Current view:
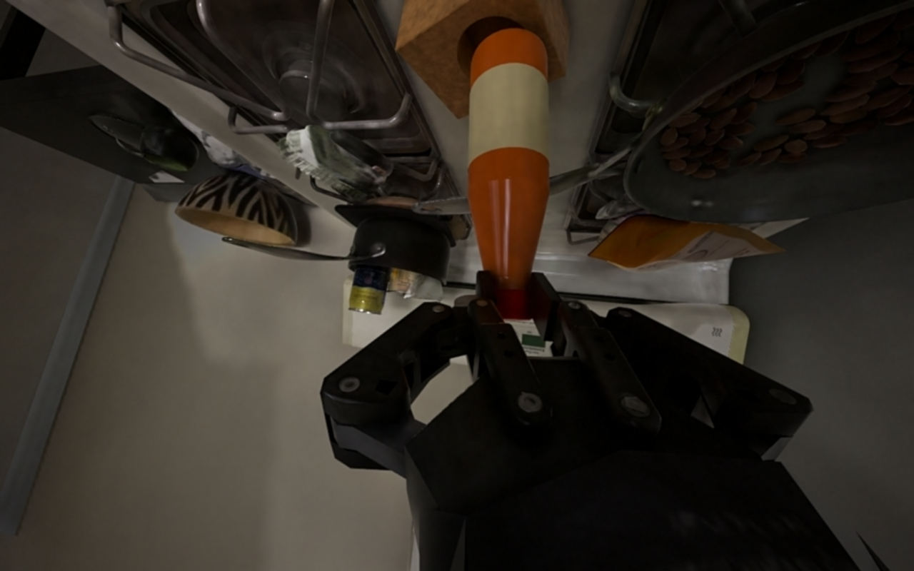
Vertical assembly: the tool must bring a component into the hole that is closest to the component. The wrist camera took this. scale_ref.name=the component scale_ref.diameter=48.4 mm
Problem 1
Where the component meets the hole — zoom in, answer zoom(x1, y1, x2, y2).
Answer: zoom(260, 0, 710, 450)
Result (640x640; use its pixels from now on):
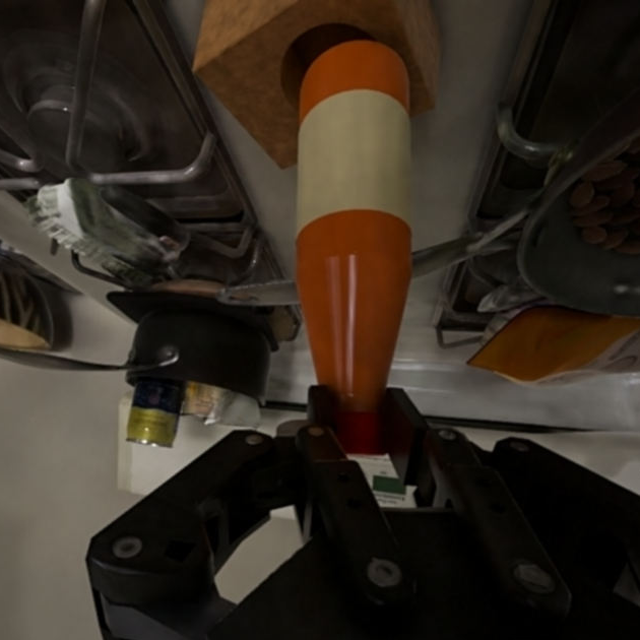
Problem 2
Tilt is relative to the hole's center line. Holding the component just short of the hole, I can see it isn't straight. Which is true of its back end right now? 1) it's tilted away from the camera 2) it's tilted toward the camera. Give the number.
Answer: 1
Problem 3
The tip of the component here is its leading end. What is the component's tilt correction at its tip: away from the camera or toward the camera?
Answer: The tip needs 1.6° away from the camera.
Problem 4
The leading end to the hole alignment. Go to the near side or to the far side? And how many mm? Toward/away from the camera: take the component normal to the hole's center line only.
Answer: 1 mm to the far side
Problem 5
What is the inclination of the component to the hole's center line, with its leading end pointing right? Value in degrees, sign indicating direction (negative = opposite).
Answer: -6.1
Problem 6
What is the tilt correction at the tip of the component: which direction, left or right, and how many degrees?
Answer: Right, 6.1°
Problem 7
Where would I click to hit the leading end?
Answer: [353, 88]
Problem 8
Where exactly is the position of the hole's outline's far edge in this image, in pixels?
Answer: [329, 126]
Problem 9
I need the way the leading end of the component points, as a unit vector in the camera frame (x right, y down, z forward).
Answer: [0.03, -0.99, 0.14]
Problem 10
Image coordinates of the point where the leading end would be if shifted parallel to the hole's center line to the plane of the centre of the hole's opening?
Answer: [354, 80]
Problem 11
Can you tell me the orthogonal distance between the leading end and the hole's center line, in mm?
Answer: 9
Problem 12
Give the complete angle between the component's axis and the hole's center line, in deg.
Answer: 6.3
